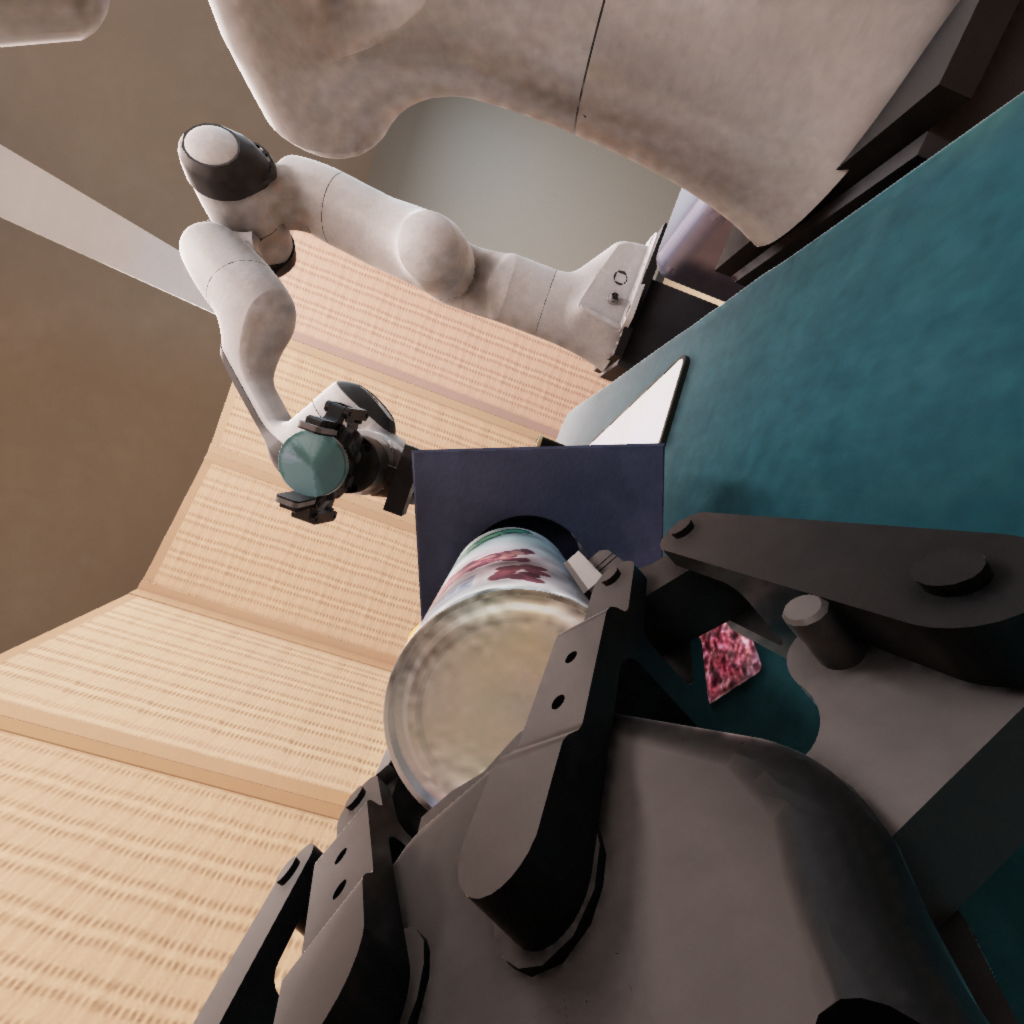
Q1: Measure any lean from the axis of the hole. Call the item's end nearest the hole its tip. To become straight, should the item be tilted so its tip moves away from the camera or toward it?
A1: It should be tilted so its tip moves toward the camera.

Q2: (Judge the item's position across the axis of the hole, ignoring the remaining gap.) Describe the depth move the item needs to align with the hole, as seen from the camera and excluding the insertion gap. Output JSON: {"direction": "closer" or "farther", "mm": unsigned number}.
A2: {"direction": "closer", "mm": 2.8}

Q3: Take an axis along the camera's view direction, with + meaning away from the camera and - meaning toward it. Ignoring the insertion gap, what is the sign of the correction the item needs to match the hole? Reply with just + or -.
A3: -

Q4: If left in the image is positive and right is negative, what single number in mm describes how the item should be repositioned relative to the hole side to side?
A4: -8.7 mm

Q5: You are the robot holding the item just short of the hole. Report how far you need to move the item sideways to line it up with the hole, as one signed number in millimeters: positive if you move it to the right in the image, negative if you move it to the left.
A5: +8.7 mm
